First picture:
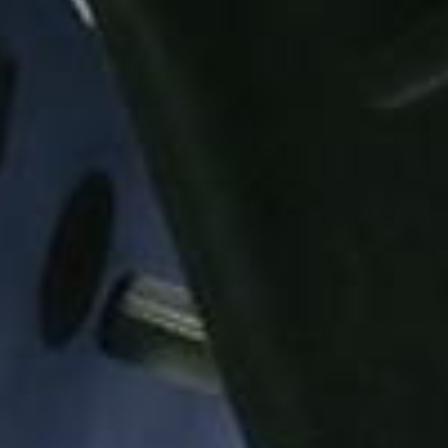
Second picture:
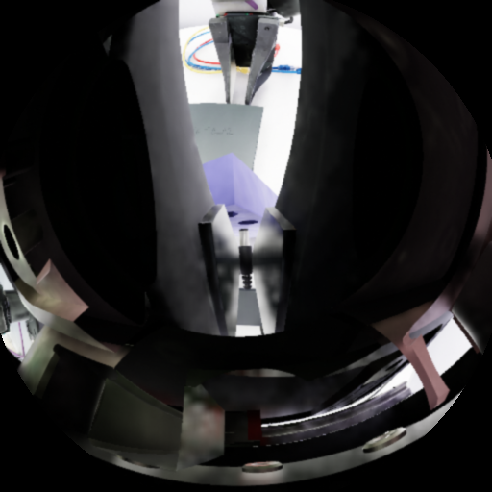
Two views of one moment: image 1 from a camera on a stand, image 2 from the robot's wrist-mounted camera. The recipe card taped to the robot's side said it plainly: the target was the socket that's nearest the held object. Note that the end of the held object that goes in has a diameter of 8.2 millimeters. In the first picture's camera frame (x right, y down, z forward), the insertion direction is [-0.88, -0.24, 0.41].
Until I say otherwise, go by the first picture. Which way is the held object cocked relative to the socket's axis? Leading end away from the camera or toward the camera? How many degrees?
Toward, 4 degrees
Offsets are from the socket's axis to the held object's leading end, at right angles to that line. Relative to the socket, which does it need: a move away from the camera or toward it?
away
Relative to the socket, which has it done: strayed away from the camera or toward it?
toward
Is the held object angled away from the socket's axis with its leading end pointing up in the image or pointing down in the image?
Up
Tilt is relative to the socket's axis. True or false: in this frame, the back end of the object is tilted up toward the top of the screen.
False
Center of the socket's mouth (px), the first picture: [77, 258]
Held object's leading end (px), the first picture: [111, 311]
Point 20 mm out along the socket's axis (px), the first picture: [383, 341]
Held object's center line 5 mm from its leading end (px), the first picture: [186, 337]
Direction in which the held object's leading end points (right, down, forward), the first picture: [-0.89, -0.31, 0.34]
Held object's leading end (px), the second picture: [243, 228]
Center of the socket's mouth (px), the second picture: [248, 222]
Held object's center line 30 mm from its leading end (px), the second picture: [246, 279]
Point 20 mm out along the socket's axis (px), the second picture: [250, 256]
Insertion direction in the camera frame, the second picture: [-0.07, -0.99, 0.08]
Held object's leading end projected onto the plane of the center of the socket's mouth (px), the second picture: [243, 223]
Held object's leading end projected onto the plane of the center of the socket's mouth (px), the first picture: [60, 296]
